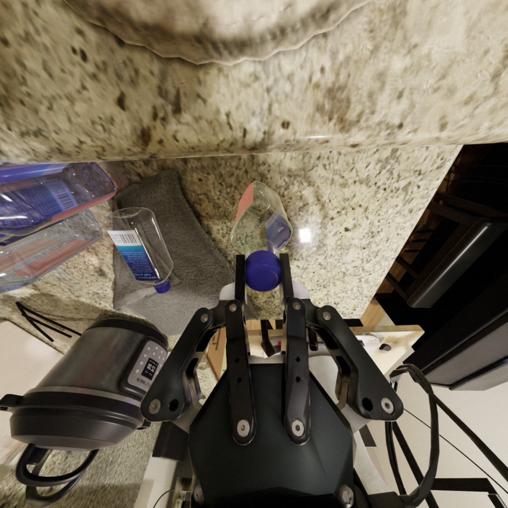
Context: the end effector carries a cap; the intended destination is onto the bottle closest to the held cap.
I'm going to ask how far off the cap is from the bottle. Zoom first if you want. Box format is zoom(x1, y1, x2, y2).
zoom(210, 220, 310, 320)
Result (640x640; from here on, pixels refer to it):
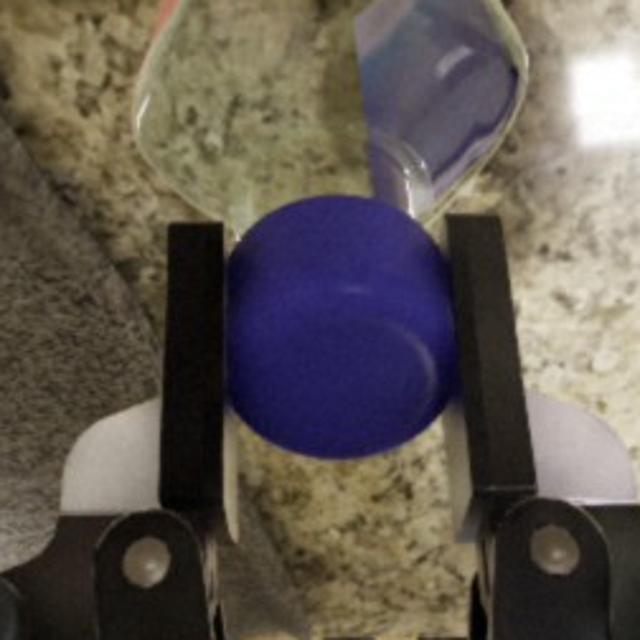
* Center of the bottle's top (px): [334, 266]
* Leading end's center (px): [335, 289]
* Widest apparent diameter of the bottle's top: 179 px
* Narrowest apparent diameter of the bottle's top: 139 px
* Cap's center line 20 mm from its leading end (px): [340, 385]
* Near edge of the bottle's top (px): [331, 192]
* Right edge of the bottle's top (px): [424, 262]
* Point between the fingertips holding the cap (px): [333, 247]
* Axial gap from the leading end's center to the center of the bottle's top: 5.4 mm
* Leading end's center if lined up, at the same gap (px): [336, 290]
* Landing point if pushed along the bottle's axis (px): [333, 264]
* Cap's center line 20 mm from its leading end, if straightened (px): [340, 392]
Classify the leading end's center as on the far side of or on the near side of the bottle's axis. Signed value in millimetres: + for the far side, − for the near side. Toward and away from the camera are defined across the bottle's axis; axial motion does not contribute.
-0.3
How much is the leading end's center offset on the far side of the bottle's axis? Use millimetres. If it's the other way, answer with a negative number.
-0.3
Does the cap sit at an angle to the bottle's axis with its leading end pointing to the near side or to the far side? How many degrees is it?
Far side, 3.4°
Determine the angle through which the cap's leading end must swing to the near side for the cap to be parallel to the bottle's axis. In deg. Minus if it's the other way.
3.4
